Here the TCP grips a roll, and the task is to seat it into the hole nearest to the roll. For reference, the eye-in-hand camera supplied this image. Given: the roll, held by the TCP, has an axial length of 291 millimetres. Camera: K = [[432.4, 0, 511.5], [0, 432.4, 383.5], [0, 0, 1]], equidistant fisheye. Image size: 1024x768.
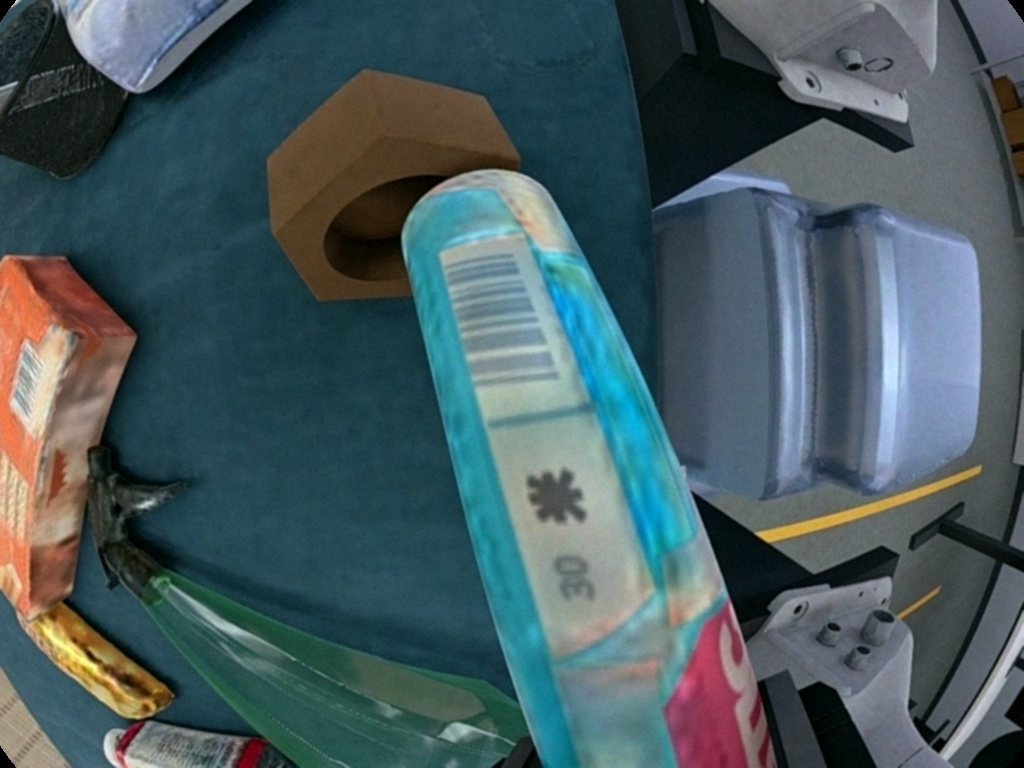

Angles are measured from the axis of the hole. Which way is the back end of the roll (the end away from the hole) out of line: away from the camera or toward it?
Toward it

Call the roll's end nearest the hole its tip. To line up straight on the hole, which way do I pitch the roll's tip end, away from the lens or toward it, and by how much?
Toward the lens, 13°

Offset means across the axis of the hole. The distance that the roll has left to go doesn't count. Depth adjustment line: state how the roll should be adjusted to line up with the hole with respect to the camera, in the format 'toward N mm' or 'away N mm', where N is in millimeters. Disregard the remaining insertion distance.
toward 1.9 mm

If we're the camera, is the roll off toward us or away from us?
away from us

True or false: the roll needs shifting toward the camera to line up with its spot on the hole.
True

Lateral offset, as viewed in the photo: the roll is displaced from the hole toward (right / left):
Right

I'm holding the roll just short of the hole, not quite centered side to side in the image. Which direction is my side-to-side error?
Rightward.

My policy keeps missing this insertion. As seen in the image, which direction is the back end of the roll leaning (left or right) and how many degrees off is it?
Left, 4 degrees

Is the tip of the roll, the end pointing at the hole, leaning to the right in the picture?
Yes
